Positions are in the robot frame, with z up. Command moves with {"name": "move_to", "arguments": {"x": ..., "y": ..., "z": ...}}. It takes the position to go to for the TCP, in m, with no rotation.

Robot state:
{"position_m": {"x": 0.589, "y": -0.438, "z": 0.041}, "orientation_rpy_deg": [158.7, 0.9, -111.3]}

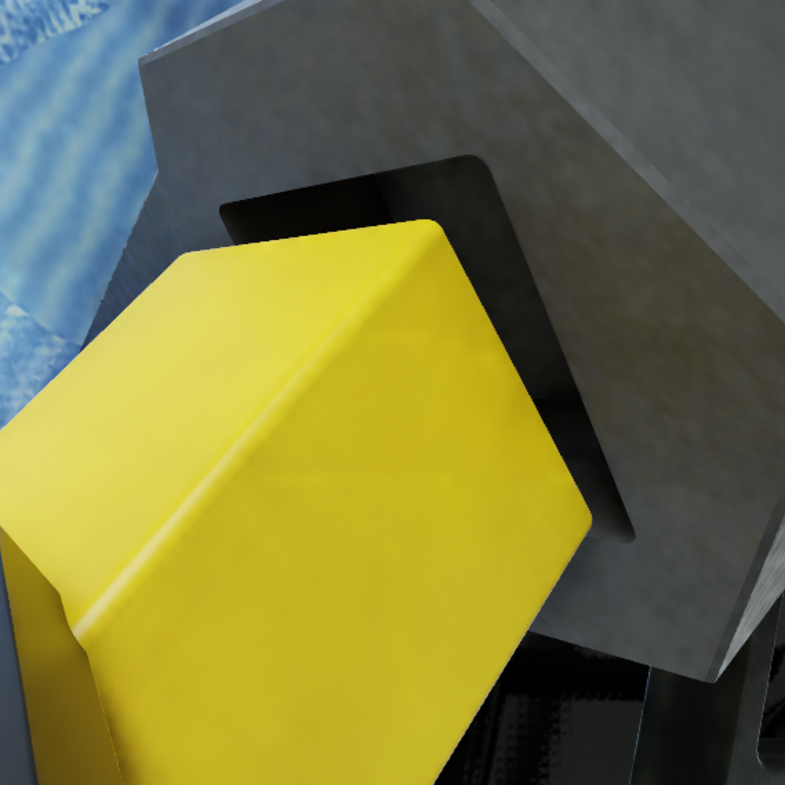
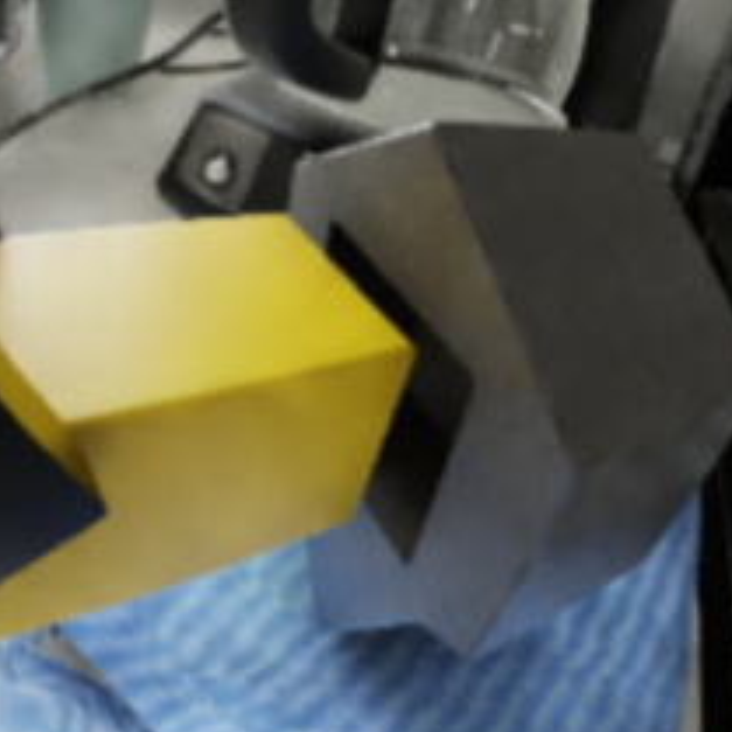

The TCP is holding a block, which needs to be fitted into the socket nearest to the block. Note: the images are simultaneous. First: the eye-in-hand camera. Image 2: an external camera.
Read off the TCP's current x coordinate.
0.589 m
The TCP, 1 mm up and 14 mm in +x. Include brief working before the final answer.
Now at {"x": 0.589, "y": -0.438, "z": 0.041}
Move by {"x": 0.014, "y": 0.000, "z": 0.001}
x: 0.589 + 0.014 = 0.603
y: -0.438 + 0.000 = -0.438
z: 0.041 + 0.001 = 0.042
Answer: {"name": "move_to", "arguments": {"x": 0.603, "y": -0.438, "z": 0.042}}
